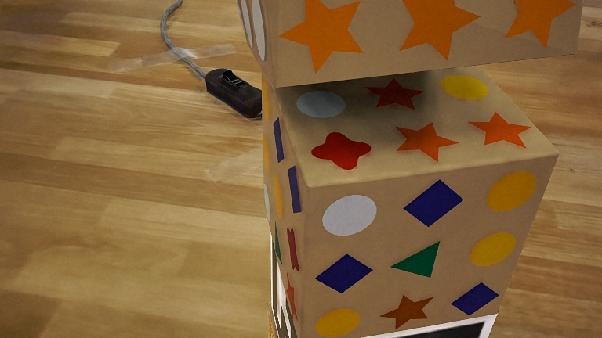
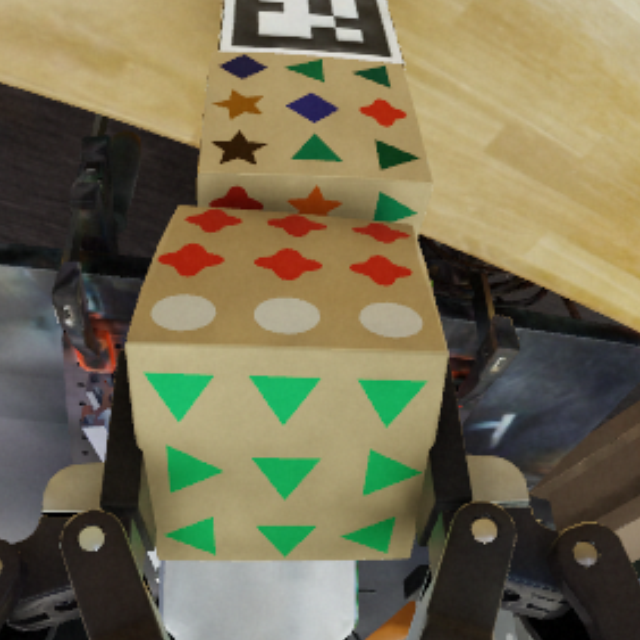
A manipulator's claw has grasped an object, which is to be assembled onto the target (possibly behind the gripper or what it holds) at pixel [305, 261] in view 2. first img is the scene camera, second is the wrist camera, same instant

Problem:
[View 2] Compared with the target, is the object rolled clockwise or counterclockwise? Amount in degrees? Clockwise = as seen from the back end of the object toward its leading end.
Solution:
1° clockwise

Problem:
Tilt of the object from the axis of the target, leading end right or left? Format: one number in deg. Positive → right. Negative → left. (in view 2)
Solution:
-1

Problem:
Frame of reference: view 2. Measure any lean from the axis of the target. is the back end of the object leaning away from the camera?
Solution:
no

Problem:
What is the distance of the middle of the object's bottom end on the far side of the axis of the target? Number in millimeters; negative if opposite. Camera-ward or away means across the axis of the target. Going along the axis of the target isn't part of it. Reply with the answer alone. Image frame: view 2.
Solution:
3.3

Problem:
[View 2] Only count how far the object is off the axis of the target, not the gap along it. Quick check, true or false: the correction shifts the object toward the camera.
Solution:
True
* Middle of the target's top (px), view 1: [394, 94]
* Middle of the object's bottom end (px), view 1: [383, 48]
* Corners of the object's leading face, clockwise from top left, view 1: [242, 44], [450, 23], [585, 55], [274, 91]
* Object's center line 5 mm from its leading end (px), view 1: [383, 25]
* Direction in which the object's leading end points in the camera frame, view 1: [0.07, 0.93, 0.36]
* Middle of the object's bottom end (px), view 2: [283, 314]
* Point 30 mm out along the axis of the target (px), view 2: [310, 354]
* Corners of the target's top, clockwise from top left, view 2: [195, 173], [435, 185], [391, 332], [198, 326]
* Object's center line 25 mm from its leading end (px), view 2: [285, 373]
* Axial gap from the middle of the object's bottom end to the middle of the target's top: 14.8 mm
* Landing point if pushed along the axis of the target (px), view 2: [282, 271]
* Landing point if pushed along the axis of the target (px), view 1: [376, 105]

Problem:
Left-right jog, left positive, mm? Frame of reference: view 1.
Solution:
-3.8 mm

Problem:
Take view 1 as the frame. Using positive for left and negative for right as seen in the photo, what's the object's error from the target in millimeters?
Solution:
+3.8 mm
